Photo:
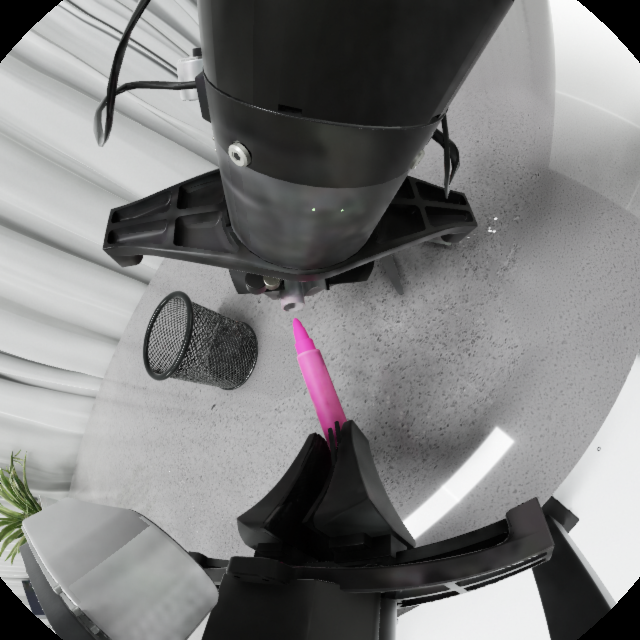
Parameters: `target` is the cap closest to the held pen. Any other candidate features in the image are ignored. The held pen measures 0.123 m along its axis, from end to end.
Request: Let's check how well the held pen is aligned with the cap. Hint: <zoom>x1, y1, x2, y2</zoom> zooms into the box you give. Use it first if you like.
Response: <zoom>240, 270, 340, 370</zoom>
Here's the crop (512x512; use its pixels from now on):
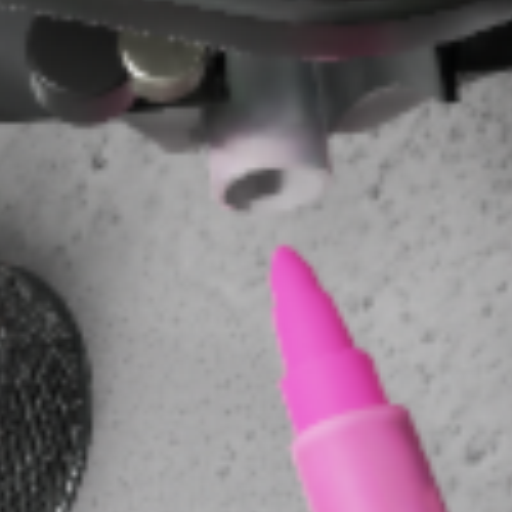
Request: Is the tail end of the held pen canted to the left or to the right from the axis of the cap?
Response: Right
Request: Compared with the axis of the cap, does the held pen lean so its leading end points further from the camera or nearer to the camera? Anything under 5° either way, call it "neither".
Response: neither
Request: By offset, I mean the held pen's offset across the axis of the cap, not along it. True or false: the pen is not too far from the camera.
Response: False
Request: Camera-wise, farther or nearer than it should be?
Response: Farther
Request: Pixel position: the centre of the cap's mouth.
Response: (272, 191)
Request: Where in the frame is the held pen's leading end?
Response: (281, 247)
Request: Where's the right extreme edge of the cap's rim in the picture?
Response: (323, 184)
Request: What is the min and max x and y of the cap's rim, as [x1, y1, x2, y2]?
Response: [222, 168, 322, 212]
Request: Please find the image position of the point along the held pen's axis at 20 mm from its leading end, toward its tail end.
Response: (332, 392)
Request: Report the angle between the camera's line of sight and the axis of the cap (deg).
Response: 65
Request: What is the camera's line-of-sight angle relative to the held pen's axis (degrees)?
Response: 66
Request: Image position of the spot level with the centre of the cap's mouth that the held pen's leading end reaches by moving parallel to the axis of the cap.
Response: (275, 204)
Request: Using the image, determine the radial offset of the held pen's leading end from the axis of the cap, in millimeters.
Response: 4.0
